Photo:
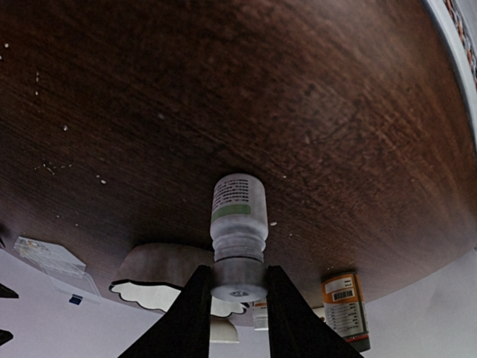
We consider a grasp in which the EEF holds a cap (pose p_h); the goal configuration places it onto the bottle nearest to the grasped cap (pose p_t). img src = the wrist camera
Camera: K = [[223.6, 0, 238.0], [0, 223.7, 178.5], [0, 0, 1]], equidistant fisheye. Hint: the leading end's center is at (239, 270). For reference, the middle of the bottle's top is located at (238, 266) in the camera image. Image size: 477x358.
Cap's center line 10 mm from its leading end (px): (239, 290)
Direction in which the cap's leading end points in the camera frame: [0.00, -0.65, 0.76]
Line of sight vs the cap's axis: 64 deg
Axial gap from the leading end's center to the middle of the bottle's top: 2.0 mm
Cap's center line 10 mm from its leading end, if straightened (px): (239, 291)
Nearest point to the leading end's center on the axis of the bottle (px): (238, 270)
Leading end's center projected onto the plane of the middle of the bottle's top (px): (239, 266)

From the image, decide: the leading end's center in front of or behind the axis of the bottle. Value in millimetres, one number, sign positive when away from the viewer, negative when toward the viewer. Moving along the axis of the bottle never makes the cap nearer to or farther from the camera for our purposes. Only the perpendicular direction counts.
-0.3

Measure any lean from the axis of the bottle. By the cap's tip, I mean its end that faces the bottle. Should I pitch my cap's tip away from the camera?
No.

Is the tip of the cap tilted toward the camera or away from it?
away
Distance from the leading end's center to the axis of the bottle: 0.4 mm
